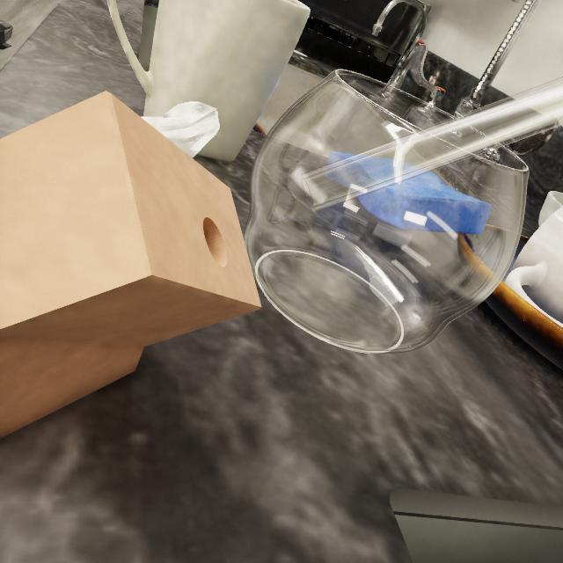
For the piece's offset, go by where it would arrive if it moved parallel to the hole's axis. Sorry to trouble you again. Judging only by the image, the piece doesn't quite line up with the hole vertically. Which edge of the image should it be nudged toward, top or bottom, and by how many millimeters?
Bottom, 3.6 mm
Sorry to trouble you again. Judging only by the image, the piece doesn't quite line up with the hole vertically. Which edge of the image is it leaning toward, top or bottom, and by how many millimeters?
Top, 3.6 mm
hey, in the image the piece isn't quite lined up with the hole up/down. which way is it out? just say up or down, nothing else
up
